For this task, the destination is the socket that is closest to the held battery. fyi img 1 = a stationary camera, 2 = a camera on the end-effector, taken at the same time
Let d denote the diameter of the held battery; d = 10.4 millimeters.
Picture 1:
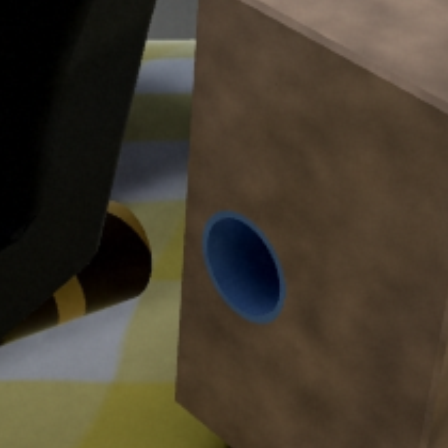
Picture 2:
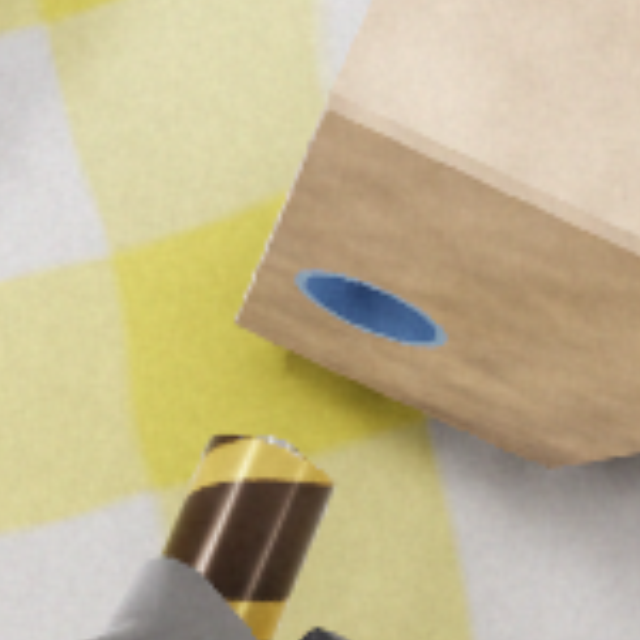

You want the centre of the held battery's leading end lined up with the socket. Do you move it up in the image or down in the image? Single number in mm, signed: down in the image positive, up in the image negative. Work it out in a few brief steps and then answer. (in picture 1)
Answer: Leading end at [129, 246], socket at [242, 267]
Gap along the axis ≈ 14.3 mm
Pushed straight in, it lands at [230, 198]
Its miss has a component of 66.9 px up in the image
Scale that way ≈ 9.06 px/mm
Offset = 66.9 / 9.06 = 7.4 mm
=> 7.4

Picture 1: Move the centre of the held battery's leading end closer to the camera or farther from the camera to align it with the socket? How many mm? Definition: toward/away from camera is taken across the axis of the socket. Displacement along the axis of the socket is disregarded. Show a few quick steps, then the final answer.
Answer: Picture 1: leading end at [129, 246], socket at [242, 267]
Picture 2: leading end at [278, 446], socket at [370, 310]
Let g be the gap along the axis, d the offset away from picture 1's camera, and s the offset downward in picture 1
s ≈ -7.4 mm
In picture 1 it looks 9.4 mm out along the axis: 0.82 g + 0.57 d + 0.02 s = 9.4
In picture 2 it looks -1.9 mm across the axis (right is positive): -0.76 d + 0.65 s = -1.9
Solving: g = 14.3 mm, d = -3.8 mm
=> farther, 3.8 mm

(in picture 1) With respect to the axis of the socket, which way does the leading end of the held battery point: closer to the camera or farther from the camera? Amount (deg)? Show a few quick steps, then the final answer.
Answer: If it were straight, the held battery would be seen about 59° from end-on
It's seen about 51° from end-on
Its back end leans 59 - 51 = 8° closer to the camera, so its leading end points farther from the camera
=> farther, 8°

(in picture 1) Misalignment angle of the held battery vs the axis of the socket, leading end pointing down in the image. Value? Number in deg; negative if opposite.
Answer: 5
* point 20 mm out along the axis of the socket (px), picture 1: [100, 340]
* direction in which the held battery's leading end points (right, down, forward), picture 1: [0.67, -0.19, 0.72]
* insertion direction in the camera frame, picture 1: [0.71, -0.32, 0.62]
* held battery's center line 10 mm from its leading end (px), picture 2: [229, 565]
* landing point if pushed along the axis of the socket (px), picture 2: [359, 273]

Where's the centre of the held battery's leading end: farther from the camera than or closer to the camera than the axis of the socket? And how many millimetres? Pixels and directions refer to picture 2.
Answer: closer, 8.0 mm

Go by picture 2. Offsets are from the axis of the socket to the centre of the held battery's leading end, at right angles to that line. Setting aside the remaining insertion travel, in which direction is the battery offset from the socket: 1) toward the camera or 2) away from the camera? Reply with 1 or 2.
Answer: 1

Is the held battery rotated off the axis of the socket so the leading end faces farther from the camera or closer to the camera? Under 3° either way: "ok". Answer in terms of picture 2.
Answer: farther

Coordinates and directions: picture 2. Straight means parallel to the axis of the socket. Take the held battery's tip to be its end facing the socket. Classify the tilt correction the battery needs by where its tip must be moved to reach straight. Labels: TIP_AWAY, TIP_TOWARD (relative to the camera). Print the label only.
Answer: TIP_TOWARD
